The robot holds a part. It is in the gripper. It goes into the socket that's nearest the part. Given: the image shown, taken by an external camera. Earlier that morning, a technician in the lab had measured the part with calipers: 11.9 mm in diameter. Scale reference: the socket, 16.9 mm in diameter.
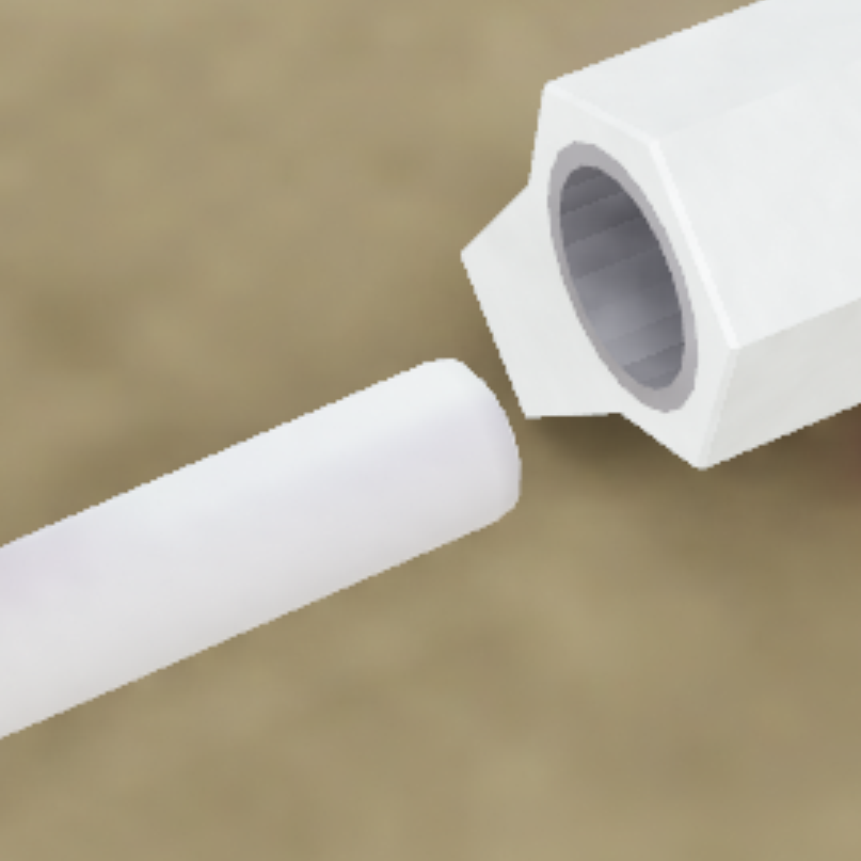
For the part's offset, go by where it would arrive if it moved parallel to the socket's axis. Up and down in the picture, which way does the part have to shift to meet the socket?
Up
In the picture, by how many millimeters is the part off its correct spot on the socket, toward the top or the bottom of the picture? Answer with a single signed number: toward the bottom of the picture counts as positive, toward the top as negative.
+6.3 mm
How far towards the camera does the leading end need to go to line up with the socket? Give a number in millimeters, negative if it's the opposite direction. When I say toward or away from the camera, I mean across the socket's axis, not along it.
-4.4
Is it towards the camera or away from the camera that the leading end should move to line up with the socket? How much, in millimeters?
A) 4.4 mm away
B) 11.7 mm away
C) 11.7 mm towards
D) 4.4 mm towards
A
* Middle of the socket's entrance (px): [619, 278]
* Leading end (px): [489, 429]
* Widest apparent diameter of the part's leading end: 164 px
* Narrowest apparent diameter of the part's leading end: 54 px
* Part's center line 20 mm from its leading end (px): [227, 543]
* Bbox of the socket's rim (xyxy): [560, 164, 683, 390]
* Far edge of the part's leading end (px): [464, 437]
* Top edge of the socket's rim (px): [574, 166]
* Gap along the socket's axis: 14.7 mm
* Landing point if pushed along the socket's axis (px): [676, 352]
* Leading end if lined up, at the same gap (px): [436, 352]
